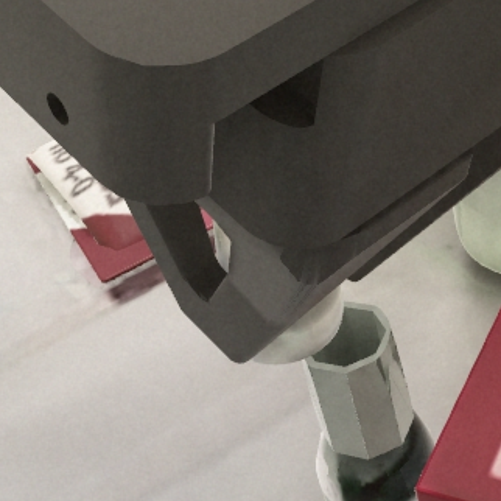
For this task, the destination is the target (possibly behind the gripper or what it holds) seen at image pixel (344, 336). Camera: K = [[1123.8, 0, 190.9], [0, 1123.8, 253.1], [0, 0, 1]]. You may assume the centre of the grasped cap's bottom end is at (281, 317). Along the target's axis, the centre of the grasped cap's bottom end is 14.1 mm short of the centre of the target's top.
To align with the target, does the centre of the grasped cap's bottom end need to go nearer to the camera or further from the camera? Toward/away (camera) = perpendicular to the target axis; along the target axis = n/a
Further

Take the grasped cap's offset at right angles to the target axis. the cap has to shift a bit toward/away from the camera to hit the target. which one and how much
away, 6.2 mm

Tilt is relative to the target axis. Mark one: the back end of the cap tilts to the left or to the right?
right

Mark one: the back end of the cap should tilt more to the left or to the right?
left

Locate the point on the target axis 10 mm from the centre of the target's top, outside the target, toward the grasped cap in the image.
(333, 295)

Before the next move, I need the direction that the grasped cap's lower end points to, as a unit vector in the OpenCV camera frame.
[0.14, 0.76, 0.64]

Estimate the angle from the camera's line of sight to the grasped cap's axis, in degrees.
46.3°

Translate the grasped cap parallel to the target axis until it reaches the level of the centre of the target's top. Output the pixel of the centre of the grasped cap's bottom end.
(299, 375)
